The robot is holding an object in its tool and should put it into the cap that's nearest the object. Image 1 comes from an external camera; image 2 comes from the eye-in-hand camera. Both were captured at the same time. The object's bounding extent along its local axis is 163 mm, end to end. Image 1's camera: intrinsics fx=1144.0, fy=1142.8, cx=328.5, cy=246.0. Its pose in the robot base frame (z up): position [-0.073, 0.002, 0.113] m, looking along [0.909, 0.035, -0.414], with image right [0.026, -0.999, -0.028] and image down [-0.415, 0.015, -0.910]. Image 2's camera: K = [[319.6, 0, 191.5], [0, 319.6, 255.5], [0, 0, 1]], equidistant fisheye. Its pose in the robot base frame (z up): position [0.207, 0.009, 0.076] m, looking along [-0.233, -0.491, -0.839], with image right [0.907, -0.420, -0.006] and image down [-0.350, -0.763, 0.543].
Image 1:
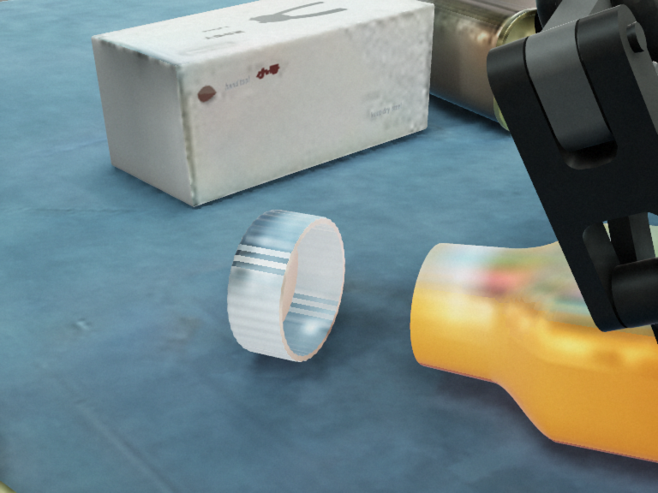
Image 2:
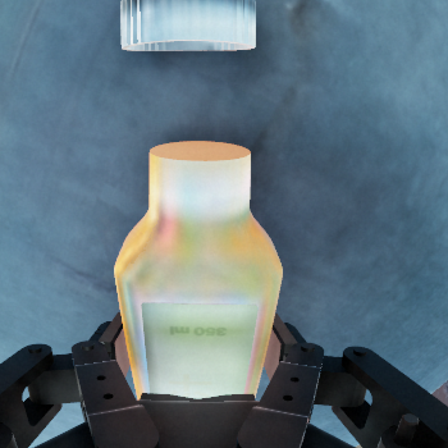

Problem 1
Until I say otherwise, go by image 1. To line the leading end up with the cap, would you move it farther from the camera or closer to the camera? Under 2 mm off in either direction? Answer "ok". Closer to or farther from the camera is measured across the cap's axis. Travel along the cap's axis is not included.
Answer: closer
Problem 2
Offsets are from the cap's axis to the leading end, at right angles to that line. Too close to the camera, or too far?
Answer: Too far.
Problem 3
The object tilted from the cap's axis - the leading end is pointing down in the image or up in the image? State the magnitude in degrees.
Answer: down, 2 degrees
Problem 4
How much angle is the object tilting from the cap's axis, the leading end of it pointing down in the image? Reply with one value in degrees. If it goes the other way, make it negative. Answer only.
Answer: 2
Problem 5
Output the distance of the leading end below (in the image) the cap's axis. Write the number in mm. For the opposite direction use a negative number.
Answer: -2.2
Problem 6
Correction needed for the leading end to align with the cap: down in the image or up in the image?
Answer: down
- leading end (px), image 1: [434, 304]
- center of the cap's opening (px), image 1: [313, 289]
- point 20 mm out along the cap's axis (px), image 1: [380, 302]
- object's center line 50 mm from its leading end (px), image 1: [623, 333]
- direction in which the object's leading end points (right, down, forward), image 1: [-0.89, -0.12, 0.43]
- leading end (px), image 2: [200, 149]
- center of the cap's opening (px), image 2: [188, 46]
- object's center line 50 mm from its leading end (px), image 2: [198, 276]
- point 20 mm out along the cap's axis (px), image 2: [188, 107]
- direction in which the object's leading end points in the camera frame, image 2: [0.00, -0.86, -0.51]
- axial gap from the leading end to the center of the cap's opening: 34.0 mm
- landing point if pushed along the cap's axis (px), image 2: [200, 46]
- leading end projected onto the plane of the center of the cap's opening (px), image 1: [319, 282]
